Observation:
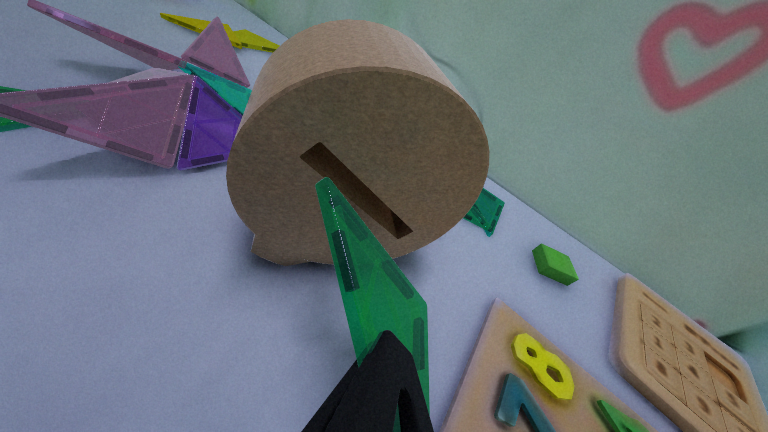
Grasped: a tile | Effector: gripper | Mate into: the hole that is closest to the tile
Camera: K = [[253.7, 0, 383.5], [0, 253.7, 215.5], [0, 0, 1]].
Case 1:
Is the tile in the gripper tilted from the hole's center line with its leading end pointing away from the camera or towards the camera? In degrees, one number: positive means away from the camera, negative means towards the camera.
24
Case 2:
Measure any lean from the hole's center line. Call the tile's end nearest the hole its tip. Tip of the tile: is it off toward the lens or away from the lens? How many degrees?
Away from the lens, 24°
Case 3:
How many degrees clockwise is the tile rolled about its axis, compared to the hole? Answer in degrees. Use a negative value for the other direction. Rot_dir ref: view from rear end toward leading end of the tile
-1
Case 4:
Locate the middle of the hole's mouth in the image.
(368, 201)
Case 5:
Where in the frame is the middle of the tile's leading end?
(377, 249)
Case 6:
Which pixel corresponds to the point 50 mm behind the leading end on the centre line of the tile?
(345, 371)
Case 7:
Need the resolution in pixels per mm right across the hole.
2.1
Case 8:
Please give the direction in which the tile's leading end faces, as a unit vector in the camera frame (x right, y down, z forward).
[0.13, -0.47, 0.87]
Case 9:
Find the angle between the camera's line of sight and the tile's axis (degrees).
37 deg
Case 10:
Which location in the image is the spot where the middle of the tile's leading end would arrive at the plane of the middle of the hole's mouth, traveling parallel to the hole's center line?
(368, 201)
